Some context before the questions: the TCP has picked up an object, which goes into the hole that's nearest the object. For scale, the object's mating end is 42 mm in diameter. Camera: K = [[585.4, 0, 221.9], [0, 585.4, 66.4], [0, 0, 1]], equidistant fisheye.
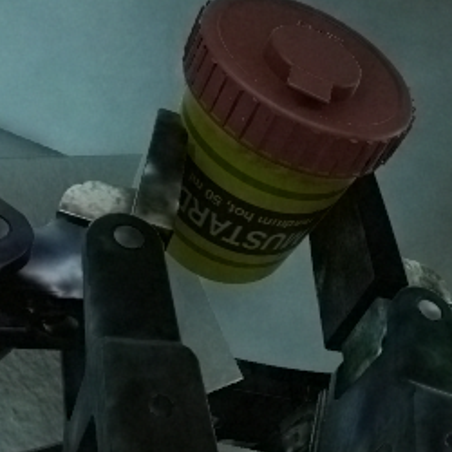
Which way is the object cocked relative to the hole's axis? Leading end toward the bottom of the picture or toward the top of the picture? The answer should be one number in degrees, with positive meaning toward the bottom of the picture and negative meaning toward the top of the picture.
15.4

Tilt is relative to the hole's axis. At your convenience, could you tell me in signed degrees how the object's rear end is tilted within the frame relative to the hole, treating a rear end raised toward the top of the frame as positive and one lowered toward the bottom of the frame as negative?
+15.4°

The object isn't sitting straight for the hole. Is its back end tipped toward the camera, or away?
Toward

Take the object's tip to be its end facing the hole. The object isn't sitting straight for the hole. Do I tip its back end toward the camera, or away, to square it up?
Away

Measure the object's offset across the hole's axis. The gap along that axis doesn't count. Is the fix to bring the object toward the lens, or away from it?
Toward the lens, 13.5 mm.

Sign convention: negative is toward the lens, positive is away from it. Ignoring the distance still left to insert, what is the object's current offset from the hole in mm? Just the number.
13.5

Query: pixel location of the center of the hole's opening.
(116, 298)

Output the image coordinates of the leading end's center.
(218, 224)

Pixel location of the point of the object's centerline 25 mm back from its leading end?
(256, 157)

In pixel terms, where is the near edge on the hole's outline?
(58, 340)

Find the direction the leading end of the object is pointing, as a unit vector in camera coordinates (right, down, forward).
[-0.35, 0.78, 0.52]

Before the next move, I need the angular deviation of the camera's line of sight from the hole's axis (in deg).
34.5

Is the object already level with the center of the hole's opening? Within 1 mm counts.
No

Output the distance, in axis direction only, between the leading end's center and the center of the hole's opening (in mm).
36.6

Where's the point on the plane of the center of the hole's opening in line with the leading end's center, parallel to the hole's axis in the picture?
(147, 278)

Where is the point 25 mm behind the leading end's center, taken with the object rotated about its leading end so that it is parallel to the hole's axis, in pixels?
(281, 174)
